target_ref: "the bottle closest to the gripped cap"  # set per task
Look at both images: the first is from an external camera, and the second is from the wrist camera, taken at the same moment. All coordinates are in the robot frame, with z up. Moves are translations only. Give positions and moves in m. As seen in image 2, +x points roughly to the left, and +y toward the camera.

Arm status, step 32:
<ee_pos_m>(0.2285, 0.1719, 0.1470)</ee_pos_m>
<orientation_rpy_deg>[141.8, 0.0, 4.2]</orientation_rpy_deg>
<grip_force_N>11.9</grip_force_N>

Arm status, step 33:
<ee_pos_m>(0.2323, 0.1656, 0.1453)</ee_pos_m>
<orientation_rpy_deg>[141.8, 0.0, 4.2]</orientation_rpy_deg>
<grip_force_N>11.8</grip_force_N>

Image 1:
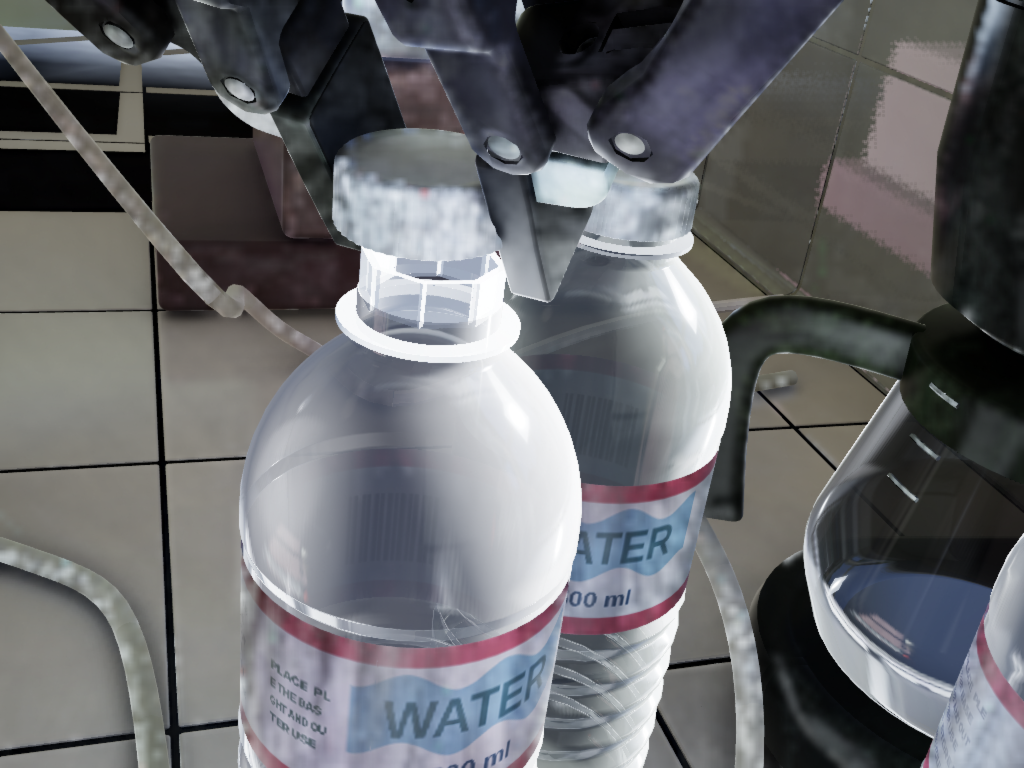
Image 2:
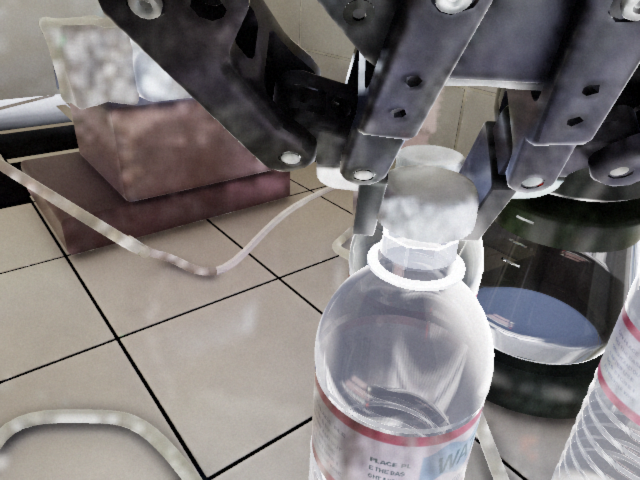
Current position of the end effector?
(0.2323, 0.1656, 0.1453)
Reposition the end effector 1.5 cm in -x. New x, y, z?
(0.2173, 0.1656, 0.1453)
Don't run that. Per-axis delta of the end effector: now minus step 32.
(0.0038, -0.0063, -0.0017)
